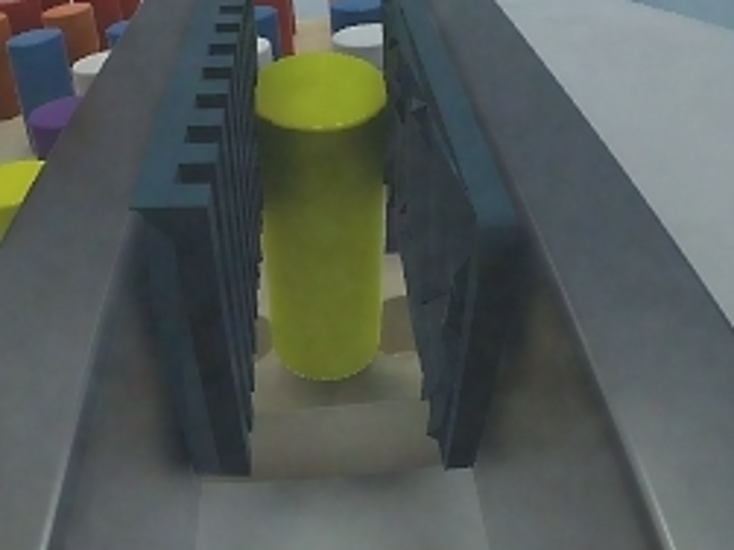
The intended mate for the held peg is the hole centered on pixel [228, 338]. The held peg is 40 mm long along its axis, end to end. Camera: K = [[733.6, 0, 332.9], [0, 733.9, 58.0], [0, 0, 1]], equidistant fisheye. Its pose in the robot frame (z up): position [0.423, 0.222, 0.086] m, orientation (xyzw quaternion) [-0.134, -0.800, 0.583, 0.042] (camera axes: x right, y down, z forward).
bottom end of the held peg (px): (326, 338)
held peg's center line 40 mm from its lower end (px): (318, 88)
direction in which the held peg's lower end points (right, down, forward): [0.01, 0.86, 0.51]
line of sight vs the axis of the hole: 51°
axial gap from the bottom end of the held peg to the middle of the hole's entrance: 5.4 mm
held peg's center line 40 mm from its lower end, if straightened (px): (291, 55)
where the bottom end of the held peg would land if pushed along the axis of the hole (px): (330, 367)

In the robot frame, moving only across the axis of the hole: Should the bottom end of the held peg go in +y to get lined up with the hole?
no

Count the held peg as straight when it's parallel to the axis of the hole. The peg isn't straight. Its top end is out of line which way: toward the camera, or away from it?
toward

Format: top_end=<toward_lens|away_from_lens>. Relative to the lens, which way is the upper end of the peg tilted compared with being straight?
top_end=toward_lens

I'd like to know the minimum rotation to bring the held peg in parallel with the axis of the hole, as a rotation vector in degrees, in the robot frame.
[13, 1, 0]

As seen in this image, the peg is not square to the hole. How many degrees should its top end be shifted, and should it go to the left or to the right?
2 degrees, to the left

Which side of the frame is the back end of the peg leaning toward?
Right

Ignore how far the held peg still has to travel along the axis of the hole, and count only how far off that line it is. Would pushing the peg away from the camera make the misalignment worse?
No

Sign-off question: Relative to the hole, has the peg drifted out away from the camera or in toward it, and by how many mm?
In toward the camera, 10.0 mm

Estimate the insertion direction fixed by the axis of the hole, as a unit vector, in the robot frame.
[0.00, 0.00, -1.00]
